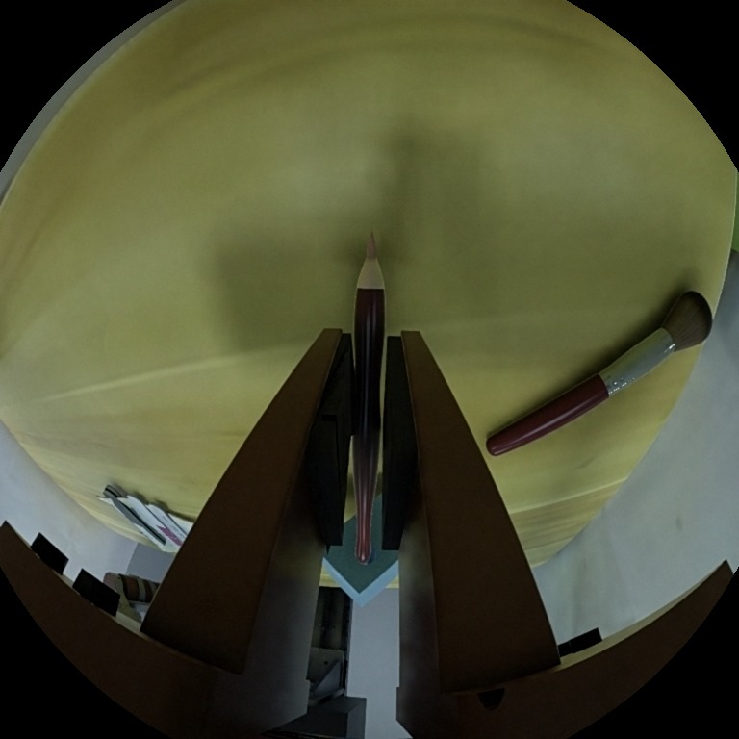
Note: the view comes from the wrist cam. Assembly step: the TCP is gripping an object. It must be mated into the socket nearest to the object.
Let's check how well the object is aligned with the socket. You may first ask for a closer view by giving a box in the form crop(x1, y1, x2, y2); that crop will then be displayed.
crop(300, 510, 410, 620)
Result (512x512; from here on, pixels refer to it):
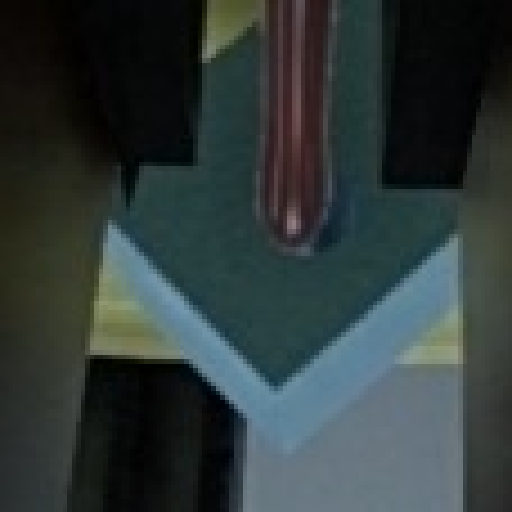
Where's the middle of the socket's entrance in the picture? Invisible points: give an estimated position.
(304, 208)
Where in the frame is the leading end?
(292, 249)
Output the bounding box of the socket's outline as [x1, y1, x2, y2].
[255, 165, 354, 253]
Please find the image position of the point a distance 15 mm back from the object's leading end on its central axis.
(294, 145)
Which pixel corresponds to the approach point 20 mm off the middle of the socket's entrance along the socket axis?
(304, 145)
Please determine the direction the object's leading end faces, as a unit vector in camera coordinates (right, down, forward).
[-0.03, 0.95, 0.31]
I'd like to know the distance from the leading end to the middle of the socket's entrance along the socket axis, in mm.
17.8
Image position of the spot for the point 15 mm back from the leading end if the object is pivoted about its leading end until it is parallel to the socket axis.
(290, 201)
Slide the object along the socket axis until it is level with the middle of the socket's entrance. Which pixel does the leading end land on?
(294, 293)
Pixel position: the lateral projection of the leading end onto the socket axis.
(304, 153)
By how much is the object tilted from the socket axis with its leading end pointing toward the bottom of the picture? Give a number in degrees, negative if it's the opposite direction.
19
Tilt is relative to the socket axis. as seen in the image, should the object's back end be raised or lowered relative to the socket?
it should be lowered.
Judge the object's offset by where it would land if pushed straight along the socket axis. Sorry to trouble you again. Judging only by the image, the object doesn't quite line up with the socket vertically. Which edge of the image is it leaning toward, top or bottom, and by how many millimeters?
Bottom, 9.0 mm
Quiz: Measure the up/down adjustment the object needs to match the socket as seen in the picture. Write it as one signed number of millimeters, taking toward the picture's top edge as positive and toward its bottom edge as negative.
+9.0 mm
